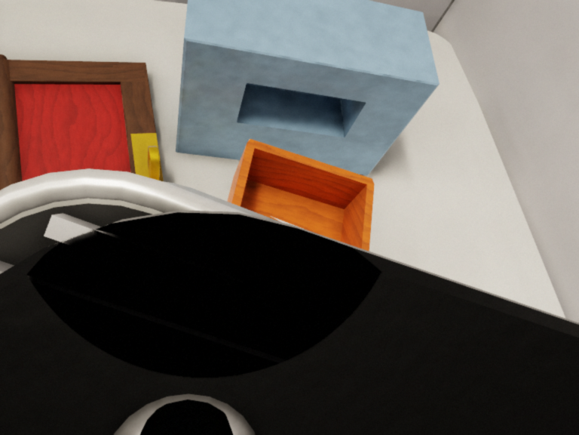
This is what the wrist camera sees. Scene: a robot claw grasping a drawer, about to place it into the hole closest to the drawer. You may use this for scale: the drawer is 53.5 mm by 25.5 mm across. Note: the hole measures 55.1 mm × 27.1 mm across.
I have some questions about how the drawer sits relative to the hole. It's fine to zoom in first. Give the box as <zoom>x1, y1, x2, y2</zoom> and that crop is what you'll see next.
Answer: <zoom>140, 0, 400, 260</zoom>
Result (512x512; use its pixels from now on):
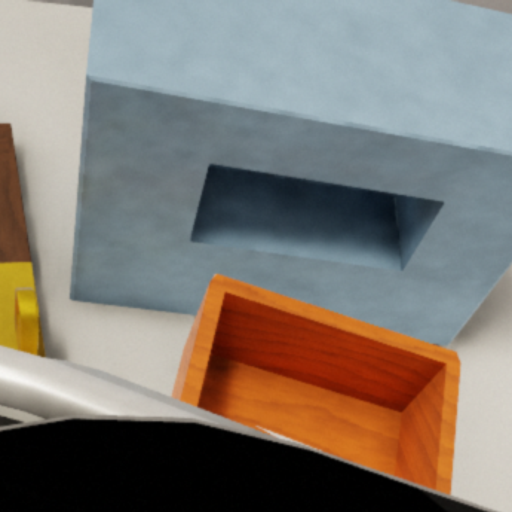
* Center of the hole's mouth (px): x=314, y=222
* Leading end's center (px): x=320, y=343
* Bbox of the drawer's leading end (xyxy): [188, 270, 459, 404]
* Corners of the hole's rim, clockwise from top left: x=209, y=163, x=445, y=201, x=402, y=271, x=189, y=241
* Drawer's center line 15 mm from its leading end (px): x=310, y=403
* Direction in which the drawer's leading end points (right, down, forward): [0.15, -0.86, 0.48]
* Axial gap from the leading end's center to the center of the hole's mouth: 37.3 mm
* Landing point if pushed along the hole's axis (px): x=313, y=204
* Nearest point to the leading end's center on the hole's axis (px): x=321, y=357
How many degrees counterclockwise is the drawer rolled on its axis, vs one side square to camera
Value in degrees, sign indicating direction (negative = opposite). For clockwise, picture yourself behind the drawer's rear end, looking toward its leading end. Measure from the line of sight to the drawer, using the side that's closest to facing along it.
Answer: -13.8
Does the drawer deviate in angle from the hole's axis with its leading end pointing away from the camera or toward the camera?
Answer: Away
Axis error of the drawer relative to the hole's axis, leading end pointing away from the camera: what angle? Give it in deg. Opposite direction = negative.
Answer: 3.5
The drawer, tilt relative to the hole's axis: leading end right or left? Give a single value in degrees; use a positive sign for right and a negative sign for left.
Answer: 10.5
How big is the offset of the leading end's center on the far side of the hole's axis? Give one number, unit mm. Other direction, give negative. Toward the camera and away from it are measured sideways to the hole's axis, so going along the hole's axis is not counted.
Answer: -6.1
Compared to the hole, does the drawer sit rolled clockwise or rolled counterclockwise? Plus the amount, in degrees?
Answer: 2.8° clockwise
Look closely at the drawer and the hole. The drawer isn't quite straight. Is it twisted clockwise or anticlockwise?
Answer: clockwise
